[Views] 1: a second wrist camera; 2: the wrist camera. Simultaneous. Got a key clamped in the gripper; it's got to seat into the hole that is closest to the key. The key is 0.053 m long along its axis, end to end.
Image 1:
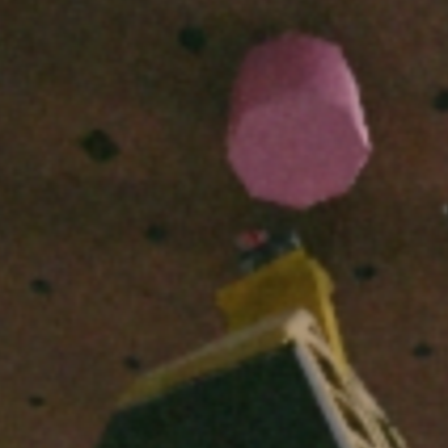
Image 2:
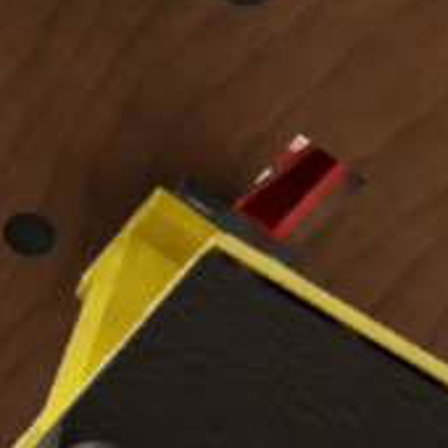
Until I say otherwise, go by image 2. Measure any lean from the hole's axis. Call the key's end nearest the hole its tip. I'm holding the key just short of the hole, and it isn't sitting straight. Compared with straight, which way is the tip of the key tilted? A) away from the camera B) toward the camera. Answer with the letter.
A

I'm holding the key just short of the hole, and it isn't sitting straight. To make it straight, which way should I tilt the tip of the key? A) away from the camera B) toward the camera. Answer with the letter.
B

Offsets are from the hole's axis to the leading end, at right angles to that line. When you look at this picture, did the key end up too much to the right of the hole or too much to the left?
left

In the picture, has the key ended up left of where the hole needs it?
Yes

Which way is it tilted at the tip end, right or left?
right

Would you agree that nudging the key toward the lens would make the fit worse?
No
